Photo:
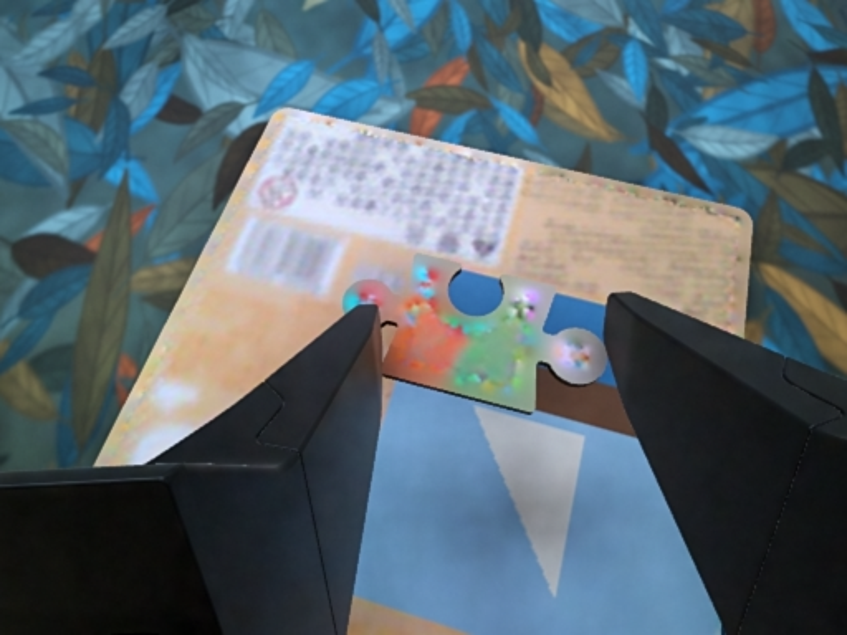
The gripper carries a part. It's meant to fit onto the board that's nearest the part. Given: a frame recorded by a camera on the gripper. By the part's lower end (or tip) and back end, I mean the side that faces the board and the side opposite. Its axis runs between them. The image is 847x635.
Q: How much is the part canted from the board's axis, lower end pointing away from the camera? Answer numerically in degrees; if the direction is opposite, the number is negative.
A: 2
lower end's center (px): (471, 332)
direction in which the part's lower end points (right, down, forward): [0.01, 0.37, 0.93]

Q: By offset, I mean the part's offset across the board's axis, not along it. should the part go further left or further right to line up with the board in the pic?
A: further left
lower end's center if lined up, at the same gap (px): (438, 328)
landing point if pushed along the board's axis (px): (462, 382)
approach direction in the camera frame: [0.01, 0.40, 0.91]

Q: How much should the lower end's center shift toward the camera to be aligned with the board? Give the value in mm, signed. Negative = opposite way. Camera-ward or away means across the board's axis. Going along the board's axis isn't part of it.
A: -0.3
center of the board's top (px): (437, 378)
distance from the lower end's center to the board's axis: 6.5 mm
